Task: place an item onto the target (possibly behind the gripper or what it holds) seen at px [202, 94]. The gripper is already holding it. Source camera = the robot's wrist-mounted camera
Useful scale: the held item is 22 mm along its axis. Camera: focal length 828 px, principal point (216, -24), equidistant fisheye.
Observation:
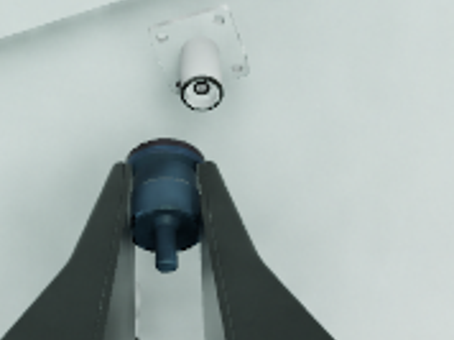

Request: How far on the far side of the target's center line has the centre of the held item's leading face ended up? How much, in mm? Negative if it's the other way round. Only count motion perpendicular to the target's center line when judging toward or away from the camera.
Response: 1
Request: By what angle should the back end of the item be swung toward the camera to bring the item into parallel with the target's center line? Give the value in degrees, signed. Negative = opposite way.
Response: 9
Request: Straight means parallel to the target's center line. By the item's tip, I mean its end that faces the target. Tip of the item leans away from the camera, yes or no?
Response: No
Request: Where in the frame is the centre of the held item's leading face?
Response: (165, 164)
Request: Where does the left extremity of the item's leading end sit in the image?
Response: (124, 164)
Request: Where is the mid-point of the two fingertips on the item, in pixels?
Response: (170, 191)
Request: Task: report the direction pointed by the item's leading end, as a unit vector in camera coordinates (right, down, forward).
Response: [-0.05, -0.59, 0.81]
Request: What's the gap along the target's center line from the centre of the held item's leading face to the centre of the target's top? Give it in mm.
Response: 20 mm
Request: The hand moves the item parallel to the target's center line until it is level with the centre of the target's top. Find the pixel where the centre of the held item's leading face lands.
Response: (166, 98)
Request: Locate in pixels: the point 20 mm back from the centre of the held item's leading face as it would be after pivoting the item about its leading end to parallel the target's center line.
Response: (164, 246)
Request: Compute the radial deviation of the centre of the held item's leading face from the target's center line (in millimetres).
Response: 7 mm
